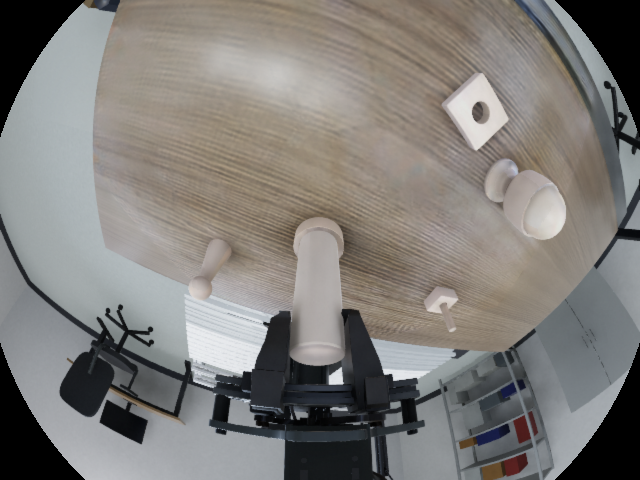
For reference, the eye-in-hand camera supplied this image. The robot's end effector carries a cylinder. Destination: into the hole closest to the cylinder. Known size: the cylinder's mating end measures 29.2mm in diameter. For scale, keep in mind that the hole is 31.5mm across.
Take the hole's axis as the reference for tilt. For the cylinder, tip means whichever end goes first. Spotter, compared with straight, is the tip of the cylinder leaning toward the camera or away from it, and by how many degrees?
Toward the camera, 2°
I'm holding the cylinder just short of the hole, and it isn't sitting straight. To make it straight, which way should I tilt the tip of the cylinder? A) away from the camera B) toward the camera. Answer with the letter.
A
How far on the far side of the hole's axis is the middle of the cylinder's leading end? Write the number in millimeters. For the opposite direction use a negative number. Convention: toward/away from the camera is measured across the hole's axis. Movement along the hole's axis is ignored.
-5.6
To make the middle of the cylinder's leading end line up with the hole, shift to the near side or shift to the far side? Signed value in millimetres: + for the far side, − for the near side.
5.6
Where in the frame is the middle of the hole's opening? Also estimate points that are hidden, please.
(318, 248)
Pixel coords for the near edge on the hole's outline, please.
(319, 231)
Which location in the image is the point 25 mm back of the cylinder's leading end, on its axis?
(318, 268)
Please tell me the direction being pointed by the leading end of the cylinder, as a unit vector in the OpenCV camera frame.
[0.00, -0.62, 0.79]
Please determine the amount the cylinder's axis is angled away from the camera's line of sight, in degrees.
39°
